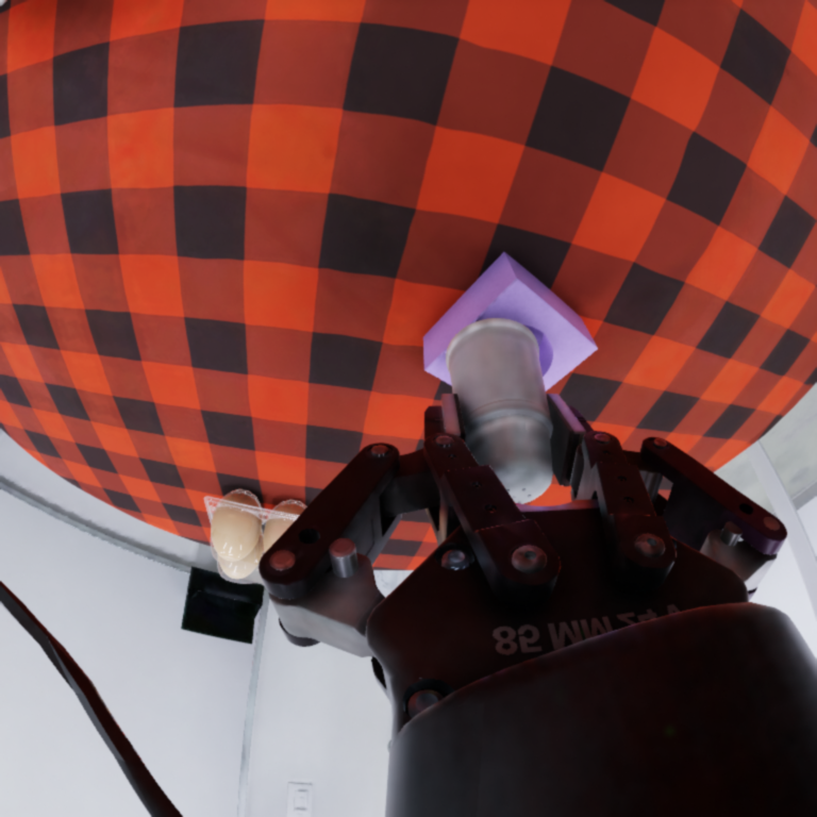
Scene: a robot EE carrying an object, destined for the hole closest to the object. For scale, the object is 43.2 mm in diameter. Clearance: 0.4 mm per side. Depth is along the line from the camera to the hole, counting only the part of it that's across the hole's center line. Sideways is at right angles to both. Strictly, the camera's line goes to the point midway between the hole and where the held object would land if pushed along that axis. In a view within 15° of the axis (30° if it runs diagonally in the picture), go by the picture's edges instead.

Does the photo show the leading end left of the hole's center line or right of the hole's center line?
Left
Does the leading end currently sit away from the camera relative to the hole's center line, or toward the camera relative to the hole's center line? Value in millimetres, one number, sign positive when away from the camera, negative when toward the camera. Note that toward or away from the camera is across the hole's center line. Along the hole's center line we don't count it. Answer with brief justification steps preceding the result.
Leading end at (492, 354), hole at (511, 360)
Gap along the axis ≈ 11.5 mm
Pushed straight in, it lands at (488, 339)
Its miss has a component of 26.1 px toward the camera
Scale that way ≈ 1.58 px/mm
Offset = 26.1 / 1.58 = 16.5 mm
=> -16.5
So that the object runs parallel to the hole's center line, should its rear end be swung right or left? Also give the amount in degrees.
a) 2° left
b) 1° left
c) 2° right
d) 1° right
c
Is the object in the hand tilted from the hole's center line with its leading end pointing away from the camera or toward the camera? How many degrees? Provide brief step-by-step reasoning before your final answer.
Leading end at (492, 354)
50 mm back along its center line: (507, 443)
If it were straight, that would be at (510, 437)
The difference has a component of 5.6 px away from the camera
At about 1.66 px/mm, that's 5.6 / 1.66 = 3.4 mm
Its rear end leans asin(3.4 / 50) = 4° that way, so its leading end points toward the camera
=> 4° toward
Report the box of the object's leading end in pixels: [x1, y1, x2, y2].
[446, 317, 538, 386]
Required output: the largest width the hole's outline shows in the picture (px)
86
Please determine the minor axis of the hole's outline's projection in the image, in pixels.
66
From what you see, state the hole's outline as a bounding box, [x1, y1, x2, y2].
[468, 324, 552, 392]
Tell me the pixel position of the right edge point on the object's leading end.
(537, 343)
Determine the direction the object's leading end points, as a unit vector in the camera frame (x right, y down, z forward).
[0.02, -0.76, 0.64]
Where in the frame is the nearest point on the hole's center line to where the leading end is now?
(515, 375)
